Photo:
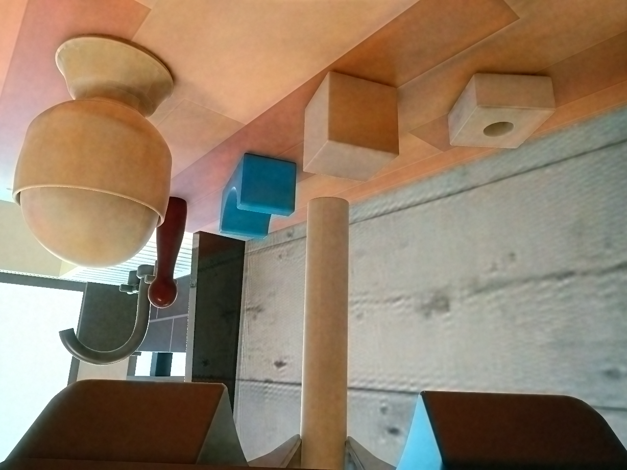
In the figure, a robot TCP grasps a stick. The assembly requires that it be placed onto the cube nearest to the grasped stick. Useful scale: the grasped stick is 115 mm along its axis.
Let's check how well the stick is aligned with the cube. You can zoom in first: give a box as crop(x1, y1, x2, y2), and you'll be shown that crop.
crop(140, 60, 470, 390)
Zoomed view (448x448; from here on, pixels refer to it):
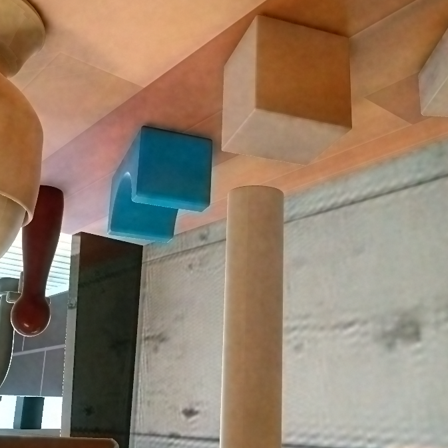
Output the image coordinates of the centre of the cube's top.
(283, 140)
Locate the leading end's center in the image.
(255, 193)
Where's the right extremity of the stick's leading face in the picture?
(284, 193)
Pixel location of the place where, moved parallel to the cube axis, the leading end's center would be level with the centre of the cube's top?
(256, 132)
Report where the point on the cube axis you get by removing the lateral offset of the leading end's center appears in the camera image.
(283, 199)
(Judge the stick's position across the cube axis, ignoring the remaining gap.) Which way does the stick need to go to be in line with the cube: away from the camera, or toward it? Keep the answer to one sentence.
It needs to go away from the camera.
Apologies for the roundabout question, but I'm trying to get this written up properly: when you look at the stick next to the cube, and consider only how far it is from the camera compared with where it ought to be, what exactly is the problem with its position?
It's too close to the camera
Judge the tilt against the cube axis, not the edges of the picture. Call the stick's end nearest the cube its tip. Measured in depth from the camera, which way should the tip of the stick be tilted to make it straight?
Away from the camera
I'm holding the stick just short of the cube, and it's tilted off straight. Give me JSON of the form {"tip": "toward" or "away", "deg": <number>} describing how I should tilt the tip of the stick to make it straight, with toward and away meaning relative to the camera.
{"tip": "away", "deg": 5}
